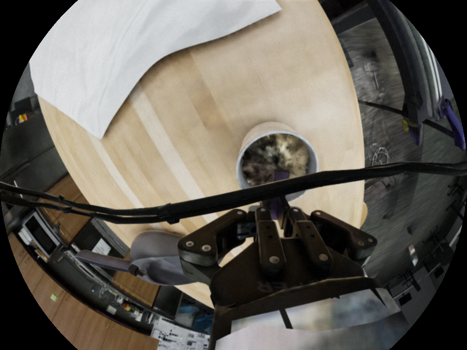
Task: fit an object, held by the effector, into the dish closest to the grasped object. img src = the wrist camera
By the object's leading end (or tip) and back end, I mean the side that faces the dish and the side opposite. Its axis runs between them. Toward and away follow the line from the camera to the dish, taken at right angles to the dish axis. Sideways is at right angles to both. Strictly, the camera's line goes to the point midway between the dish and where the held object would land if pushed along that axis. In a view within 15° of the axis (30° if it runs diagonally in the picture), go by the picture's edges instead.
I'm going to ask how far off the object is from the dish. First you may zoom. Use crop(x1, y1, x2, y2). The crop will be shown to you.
crop(180, 100, 360, 280)
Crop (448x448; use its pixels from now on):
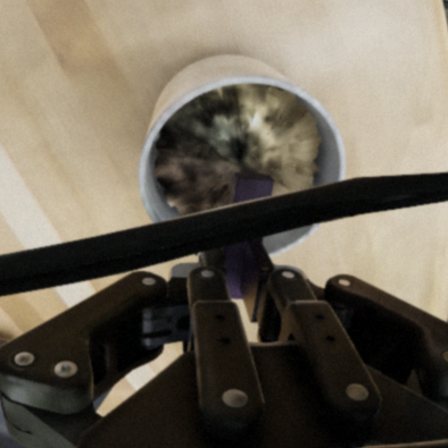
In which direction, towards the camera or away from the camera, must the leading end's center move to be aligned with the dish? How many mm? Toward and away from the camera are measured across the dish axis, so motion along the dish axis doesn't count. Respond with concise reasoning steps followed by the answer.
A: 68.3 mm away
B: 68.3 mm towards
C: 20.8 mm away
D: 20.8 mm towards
Leading end at (241, 235), dish at (245, 181)
Gap along the axis ≈ 5.3 mm
Pushed straight in, it lands at (240, 227)
Its miss has a component of 43.3 px away from the camera
Scale that way ≈ 2.08 px/mm
Offset = 43.3 / 2.08 = 20.8 mm
Answer: D
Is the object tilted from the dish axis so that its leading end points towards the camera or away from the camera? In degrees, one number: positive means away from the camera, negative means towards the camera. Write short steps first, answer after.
Leading end at (241, 235)
10 mm back along its center line: (245, 247)
If it were straight, that would be at (245, 250)
The difference has a component of 2.6 px towards the camera
At about 2.0 px/mm, that's 2.6 / 2.0 = 1.3 mm
Its back end leans asin(1.3 / 10) = 7° that way, so its leading end points away from the camera
Answer: 7
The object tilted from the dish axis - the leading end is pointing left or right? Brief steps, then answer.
Leading end at (241, 235)
10 mm back along its center line: (245, 247)
If it were straight, that would be at (245, 250)
The difference has a component of 1.1 px right
At about 2.6 px/mm, that's 1.1 / 2.6 = 0.4 mm
Its back end leans asin(0.4 / 10) = 2° that way, so its leading end points left
Answer: Left
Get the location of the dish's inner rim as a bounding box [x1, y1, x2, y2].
[145, 83, 339, 258]
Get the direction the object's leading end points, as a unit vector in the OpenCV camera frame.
[0.09, -0.37, 0.93]
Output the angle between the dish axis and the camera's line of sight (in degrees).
30°
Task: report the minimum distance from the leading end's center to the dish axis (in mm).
22.0 mm
